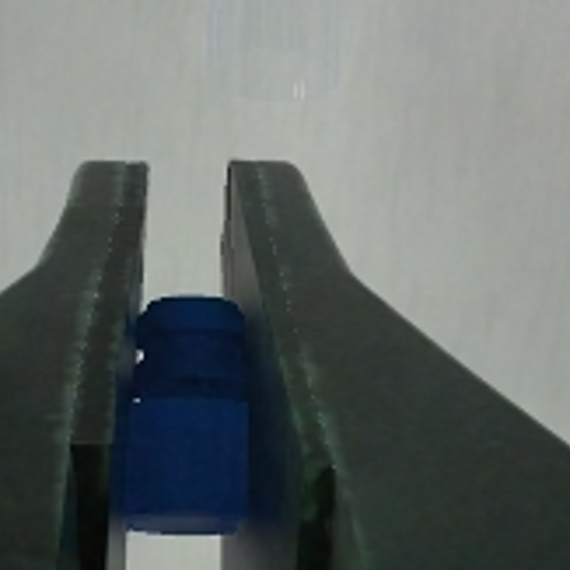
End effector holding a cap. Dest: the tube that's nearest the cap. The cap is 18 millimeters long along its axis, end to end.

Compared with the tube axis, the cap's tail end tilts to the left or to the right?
Right
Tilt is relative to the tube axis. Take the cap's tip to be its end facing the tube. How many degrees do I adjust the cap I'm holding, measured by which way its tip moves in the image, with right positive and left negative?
2°
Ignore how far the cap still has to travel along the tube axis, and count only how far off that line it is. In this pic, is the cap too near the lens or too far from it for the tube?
Too far
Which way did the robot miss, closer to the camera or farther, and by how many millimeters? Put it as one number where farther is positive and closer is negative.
+2.9 mm
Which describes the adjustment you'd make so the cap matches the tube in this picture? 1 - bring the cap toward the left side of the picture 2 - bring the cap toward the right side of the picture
2
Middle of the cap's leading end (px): (193, 307)
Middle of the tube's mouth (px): (272, 74)
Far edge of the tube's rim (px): (270, 98)
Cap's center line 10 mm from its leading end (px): (190, 427)
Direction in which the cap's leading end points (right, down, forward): [0.00, -0.94, 0.34]
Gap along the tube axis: 20.0 mm
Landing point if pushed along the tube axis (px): (204, 85)
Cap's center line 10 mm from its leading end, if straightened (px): (187, 426)
